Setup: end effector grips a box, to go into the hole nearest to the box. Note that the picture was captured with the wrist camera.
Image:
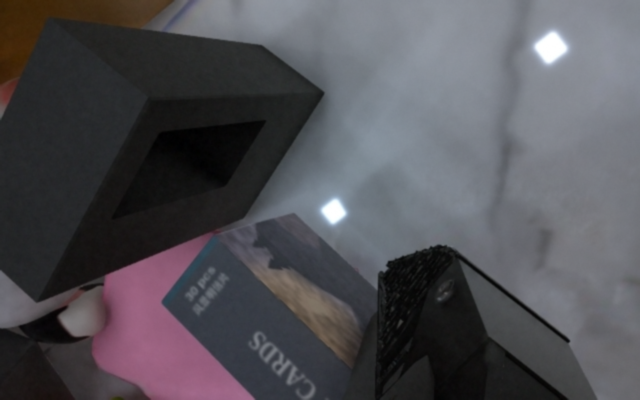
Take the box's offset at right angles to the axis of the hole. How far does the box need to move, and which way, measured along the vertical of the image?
12 mm toward the top
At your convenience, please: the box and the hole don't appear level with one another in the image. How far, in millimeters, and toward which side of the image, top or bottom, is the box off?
Toward the bottom, 12 mm
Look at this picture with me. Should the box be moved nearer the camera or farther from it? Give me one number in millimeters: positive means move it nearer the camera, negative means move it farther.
+5 mm
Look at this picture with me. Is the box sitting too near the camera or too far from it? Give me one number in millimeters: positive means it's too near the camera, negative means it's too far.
-5 mm
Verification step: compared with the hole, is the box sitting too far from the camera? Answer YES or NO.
YES
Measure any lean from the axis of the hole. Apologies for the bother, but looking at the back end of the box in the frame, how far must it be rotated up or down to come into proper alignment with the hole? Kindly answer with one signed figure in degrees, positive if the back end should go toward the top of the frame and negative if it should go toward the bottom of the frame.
+4°
